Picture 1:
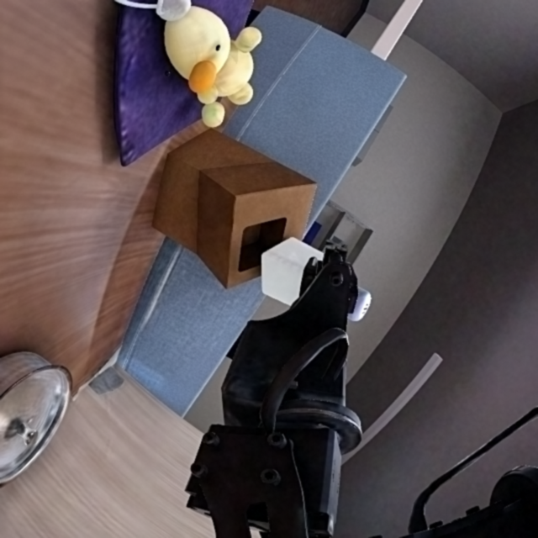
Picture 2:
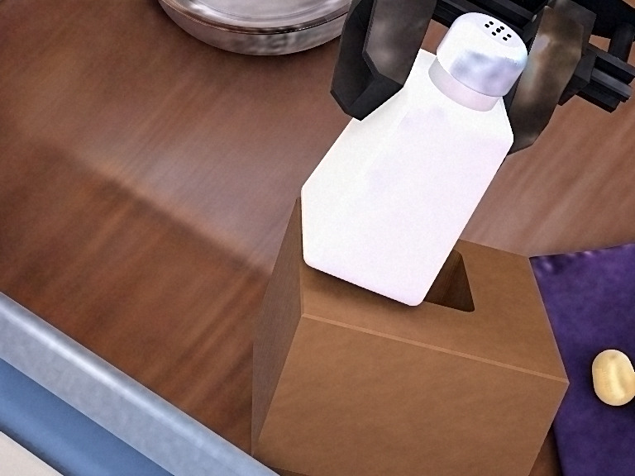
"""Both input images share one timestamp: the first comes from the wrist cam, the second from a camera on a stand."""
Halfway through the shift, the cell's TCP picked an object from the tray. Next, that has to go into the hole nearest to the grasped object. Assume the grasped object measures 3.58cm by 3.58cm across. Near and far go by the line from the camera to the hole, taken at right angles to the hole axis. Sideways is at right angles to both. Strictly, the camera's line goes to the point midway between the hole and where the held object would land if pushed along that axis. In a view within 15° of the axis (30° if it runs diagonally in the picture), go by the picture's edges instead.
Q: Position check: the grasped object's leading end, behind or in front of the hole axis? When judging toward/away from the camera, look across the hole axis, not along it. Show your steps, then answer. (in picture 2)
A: Picture 2: leading end at (356, 250), hole at (405, 265)
Picture 1: leading end at (276, 263), hole at (262, 244)
Let g be the gap along the axis, d the offset away from picture 2's camera, and s the offset to the right in picture 2
s ≈ -14.2 mm
In picture 2 it looks -1.0 mm out along the axis: 0.91 g + 0.42 d + 0.01 s = -1.0
In picture 1 it looks 17.3 mm out along the axis: 0.79 g - 0.52 d - 0.32 s = 17.3
Solving: g = 6.1 mm, d = -15.3 mm
Answer: In front
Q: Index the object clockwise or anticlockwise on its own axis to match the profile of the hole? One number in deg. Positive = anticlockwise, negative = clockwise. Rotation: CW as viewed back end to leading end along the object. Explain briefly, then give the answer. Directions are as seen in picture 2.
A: Across its leading end, its midline runs from (299, 228) to (412, 272)
Matched to the hole, that would run from (299, 225) to (412, 274)
So it's rolled about 4° anticlockwise
Answer: -4
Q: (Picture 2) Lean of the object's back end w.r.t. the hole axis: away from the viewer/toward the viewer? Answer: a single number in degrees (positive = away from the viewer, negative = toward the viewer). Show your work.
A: If it were straight, the object would be seen about 65° from end-on
It's seen about 59° from end-on
Its back end leans 65 - 59 = 6° toward the viewer, so its leading end points away from the viewer
Answer: -6
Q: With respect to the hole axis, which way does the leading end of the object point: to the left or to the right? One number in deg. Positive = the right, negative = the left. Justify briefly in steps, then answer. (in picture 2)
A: Leading end at (356, 250)
50 mm back along its center line: (447, 110)
If it were straight, that would be at (414, 86)
The difference has a component of 38.6 px to the right
At about 3.87 px/mm, that's 38.6 / 3.87 = 10.0 mm
Its back end leans asin(10.0 / 50) = 12° that way, so its leading end points to the left
Answer: -12
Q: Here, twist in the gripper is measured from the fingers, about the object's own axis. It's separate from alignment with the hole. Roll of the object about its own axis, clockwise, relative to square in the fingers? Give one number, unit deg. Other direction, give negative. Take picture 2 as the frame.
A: -7
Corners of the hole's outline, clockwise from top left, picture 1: (243, 227), (287, 216), (278, 258), (237, 273)
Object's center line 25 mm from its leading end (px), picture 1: (302, 277)
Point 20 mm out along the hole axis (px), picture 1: (280, 260)
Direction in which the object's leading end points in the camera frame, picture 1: [-0.74, -0.38, 0.56]
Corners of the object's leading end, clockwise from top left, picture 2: (298, 191), (407, 235), (417, 312), (300, 267)
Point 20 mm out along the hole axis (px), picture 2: (428, 204)
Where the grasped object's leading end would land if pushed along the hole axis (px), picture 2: (349, 269)
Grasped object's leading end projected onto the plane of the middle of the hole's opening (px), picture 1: (271, 259)
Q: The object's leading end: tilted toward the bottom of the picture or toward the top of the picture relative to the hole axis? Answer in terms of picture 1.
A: Down
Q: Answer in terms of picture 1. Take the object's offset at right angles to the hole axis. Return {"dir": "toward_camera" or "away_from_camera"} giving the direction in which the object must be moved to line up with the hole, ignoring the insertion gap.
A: {"dir": "toward_camera"}
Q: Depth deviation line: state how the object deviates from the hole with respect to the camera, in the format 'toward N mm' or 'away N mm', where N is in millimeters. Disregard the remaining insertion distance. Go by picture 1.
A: away 20.4 mm
